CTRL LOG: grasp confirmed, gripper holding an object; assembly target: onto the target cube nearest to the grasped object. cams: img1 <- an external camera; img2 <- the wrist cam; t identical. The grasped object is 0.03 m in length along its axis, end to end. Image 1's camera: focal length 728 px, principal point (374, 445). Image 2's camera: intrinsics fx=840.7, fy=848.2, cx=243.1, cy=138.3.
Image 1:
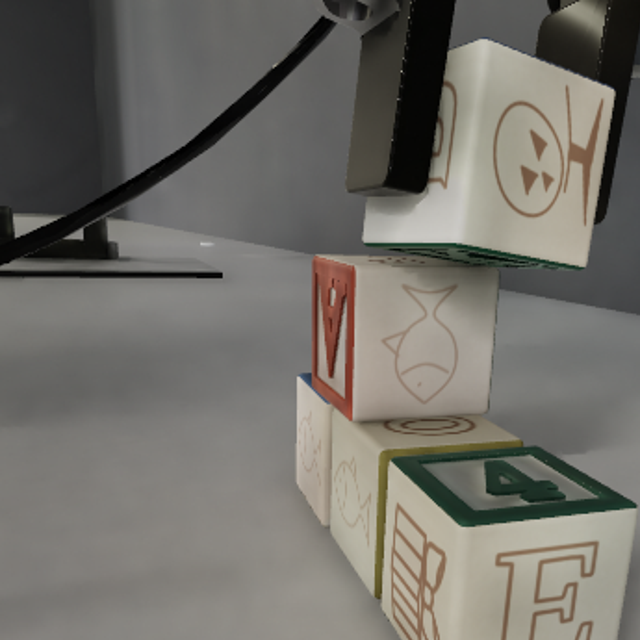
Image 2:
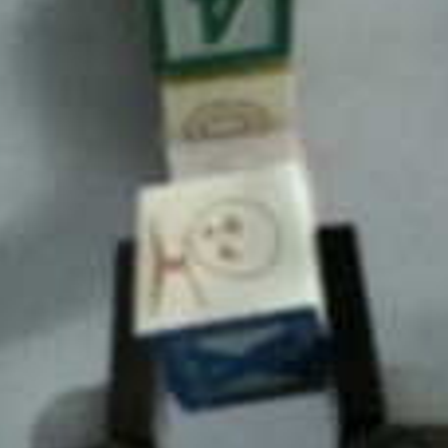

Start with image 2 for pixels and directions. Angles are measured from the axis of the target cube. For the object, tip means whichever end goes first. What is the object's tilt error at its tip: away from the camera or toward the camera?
The tip is off by 3.7° toward the camera.
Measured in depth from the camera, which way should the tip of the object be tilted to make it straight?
Away from the camera
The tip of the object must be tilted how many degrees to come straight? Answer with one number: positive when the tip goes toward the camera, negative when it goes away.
-3.7°
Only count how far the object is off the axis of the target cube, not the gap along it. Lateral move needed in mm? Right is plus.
4.0 mm
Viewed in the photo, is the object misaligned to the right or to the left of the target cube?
Left
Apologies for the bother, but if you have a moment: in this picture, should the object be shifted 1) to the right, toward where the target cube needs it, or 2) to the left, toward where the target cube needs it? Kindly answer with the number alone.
1
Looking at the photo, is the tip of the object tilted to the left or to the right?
To the right.
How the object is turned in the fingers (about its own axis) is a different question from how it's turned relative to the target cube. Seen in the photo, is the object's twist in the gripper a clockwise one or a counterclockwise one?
It's a counterclockwise twist.
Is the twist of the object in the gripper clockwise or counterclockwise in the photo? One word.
counterclockwise
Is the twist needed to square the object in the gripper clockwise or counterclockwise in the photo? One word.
clockwise
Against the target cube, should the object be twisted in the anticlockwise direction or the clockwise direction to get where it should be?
clockwise
